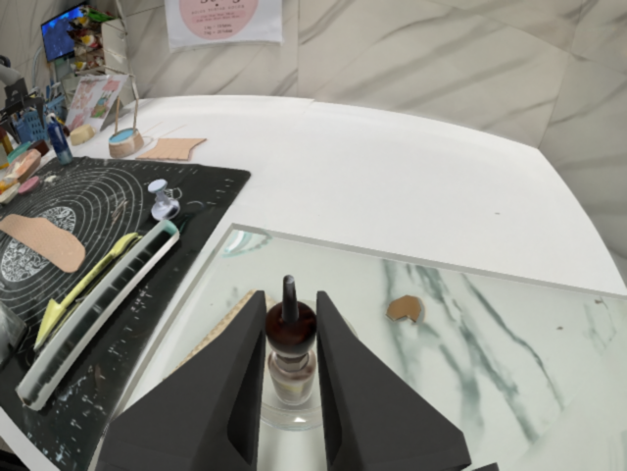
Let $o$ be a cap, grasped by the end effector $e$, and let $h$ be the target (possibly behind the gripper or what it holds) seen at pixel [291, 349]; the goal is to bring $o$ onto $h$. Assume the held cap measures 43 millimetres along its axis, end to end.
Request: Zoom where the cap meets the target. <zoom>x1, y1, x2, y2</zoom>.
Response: <zoom>200, 240, 380, 420</zoom>
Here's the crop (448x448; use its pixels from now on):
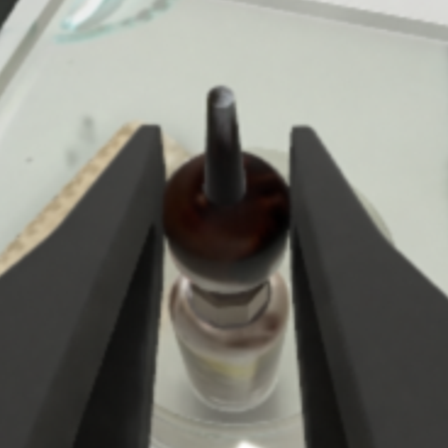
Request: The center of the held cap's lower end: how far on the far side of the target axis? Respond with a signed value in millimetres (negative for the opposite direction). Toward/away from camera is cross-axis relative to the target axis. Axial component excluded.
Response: -1.6
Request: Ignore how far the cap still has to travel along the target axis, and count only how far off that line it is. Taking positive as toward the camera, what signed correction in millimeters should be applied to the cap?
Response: -1.6 mm
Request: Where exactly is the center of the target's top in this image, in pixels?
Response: [227, 271]
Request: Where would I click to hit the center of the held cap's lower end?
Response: [227, 240]
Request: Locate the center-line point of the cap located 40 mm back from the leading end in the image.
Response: [220, 106]
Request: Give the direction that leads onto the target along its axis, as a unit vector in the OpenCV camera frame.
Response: [-0.04, 0.71, 0.70]
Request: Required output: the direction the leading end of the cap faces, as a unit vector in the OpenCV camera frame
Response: [-0.04, 0.70, 0.71]
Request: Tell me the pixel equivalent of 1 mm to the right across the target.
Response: 5.2
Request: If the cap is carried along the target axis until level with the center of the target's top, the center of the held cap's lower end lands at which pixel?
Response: [230, 278]
